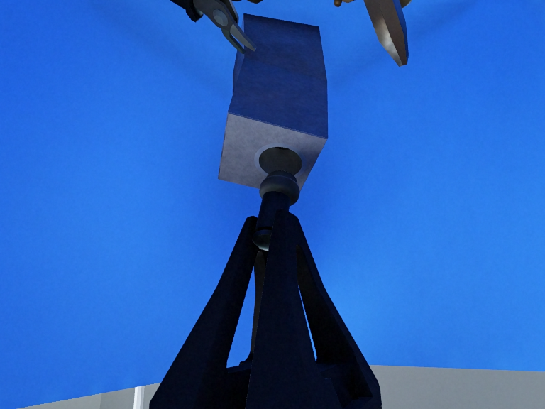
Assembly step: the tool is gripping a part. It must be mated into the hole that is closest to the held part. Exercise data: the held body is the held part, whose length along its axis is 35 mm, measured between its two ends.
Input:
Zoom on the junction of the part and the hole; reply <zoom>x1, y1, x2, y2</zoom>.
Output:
<zoom>210, 100, 320, 210</zoom>
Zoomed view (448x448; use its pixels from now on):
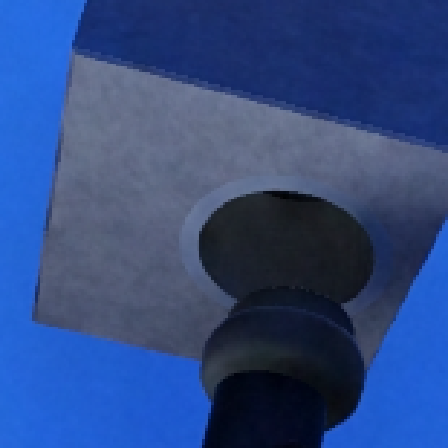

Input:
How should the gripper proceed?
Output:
Move the part 1.5 mm left and 2.1 mm towards the camera. Then slide it straight in.
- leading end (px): (291, 321)
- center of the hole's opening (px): (286, 255)
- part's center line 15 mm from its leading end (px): (277, 423)
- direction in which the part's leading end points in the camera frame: [0.13, -0.80, 0.59]
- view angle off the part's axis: 49 degrees
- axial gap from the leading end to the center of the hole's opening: 8.6 mm
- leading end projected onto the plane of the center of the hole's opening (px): (297, 269)
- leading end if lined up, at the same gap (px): (280, 308)
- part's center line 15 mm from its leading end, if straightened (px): (280, 422)
